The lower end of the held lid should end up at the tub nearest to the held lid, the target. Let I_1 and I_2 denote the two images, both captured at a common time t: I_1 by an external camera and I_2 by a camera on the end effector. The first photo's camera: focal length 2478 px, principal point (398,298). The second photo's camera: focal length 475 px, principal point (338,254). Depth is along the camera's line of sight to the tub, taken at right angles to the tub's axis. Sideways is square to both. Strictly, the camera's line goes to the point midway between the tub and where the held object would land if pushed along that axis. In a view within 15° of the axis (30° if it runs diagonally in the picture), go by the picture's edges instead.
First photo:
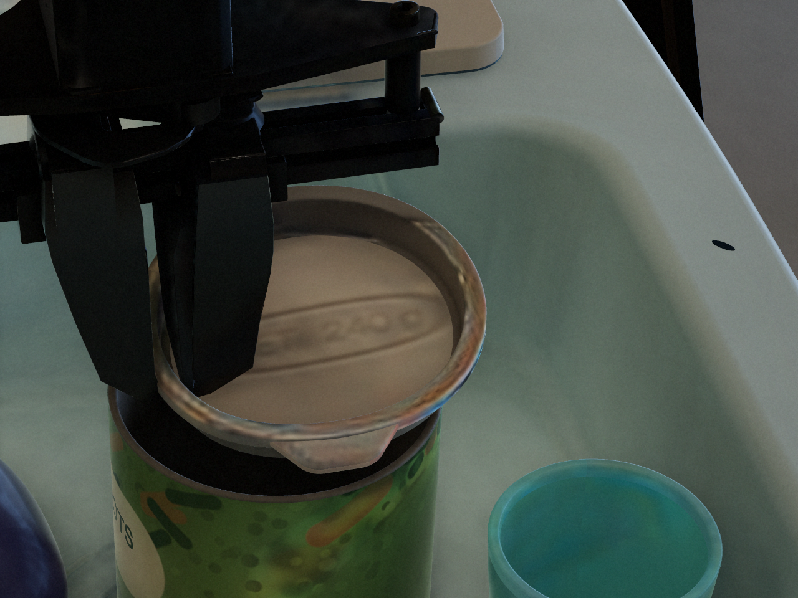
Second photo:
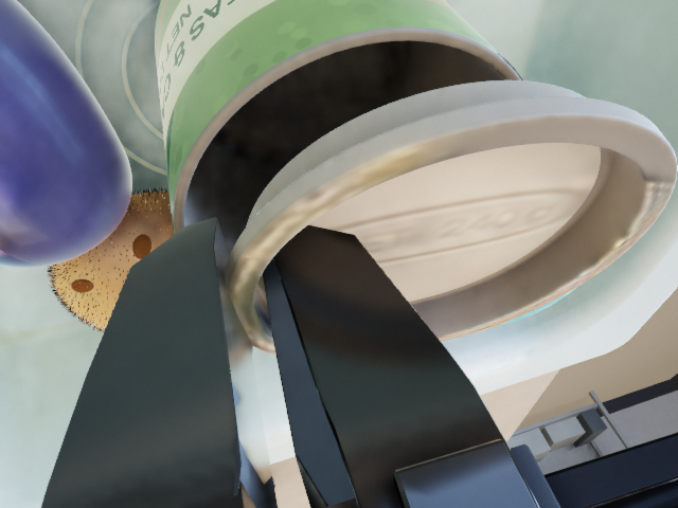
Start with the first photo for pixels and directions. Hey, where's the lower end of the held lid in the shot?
(312,344)

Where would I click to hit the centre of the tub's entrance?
(276,386)

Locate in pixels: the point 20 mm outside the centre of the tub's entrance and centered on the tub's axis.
(277,303)

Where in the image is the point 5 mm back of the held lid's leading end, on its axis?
(311,326)

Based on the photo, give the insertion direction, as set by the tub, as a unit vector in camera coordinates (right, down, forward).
[-0.05, 0.78, 0.62]

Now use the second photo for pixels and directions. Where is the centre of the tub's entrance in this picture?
(365,212)

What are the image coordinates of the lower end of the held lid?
(423,226)

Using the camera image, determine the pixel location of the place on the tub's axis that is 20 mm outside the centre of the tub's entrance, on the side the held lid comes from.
(411,306)

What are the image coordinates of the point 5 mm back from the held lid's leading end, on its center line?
(433,252)

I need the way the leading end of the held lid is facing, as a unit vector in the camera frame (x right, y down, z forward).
[-0.22, -0.84, 0.50]

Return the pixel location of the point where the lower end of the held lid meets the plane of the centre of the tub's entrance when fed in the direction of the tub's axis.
(405,194)

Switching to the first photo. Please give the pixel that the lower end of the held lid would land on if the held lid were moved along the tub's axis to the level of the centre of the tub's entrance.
(311,375)

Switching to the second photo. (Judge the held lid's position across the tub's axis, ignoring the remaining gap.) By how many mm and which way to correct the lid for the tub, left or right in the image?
7 mm left

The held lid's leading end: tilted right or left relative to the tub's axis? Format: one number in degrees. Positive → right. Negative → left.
+8

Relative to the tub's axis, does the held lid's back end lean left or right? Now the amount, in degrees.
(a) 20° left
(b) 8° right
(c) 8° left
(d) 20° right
c

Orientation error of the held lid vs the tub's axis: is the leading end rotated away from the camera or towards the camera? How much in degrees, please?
Towards, 7°

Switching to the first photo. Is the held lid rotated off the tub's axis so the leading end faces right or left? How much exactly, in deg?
Right, 3°

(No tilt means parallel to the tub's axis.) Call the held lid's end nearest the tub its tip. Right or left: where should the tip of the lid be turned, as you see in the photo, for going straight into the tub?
left

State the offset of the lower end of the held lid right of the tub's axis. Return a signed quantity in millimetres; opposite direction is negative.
+6

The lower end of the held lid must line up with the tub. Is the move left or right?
Left

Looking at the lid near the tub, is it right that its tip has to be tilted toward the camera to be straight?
Yes

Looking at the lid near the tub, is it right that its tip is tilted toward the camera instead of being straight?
No
